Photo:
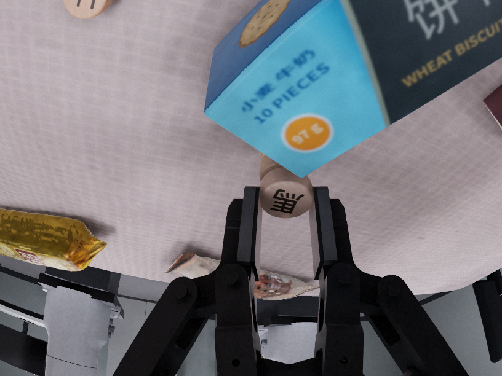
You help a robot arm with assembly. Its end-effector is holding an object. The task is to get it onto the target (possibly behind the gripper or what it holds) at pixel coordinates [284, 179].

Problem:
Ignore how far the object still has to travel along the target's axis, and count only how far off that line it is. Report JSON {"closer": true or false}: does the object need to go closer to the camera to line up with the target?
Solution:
{"closer": false}
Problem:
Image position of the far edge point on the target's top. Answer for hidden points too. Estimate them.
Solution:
(285, 193)
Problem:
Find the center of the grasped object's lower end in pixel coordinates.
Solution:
(285, 186)
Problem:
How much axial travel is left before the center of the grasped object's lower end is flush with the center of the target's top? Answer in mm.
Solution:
6.5 mm
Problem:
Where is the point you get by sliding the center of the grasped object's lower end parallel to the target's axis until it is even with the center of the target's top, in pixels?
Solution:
(285, 175)
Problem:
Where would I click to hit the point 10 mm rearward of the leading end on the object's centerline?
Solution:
(286, 201)
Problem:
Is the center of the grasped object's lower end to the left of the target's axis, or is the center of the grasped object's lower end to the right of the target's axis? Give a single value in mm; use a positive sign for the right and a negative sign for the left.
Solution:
0.7
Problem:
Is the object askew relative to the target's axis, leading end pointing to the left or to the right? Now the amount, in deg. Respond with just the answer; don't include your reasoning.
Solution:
2° right
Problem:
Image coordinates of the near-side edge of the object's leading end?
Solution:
(285, 166)
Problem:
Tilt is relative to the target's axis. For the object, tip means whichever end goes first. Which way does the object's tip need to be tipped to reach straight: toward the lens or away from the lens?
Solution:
Toward the lens, by 9°.
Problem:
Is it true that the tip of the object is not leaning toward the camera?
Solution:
Yes
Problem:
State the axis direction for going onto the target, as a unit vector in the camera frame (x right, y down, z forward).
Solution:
[-0.07, -0.80, 0.59]
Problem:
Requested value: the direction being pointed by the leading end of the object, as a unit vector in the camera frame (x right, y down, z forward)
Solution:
[-0.05, -0.69, 0.72]
